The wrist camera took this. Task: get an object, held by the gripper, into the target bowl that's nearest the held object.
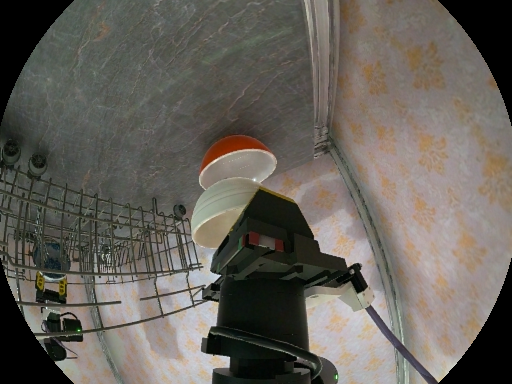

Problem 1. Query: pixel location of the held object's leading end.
x=228, y=189
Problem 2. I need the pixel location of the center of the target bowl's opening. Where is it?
x=239, y=175
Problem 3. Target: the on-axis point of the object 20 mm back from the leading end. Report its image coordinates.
x=231, y=201
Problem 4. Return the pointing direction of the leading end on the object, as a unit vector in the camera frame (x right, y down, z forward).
[-0.29, -0.80, 0.53]
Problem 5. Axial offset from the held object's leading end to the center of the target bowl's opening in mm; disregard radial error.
22 mm
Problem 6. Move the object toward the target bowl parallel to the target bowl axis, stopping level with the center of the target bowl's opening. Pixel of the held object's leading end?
x=224, y=175
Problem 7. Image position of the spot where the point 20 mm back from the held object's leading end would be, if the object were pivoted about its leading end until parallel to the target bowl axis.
x=232, y=202
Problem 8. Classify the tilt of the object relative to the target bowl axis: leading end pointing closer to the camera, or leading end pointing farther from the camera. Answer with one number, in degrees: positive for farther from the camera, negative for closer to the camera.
11.2
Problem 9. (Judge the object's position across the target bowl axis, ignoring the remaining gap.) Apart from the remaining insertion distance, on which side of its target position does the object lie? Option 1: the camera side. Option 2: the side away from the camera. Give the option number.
1
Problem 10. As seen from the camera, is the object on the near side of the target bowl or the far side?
near
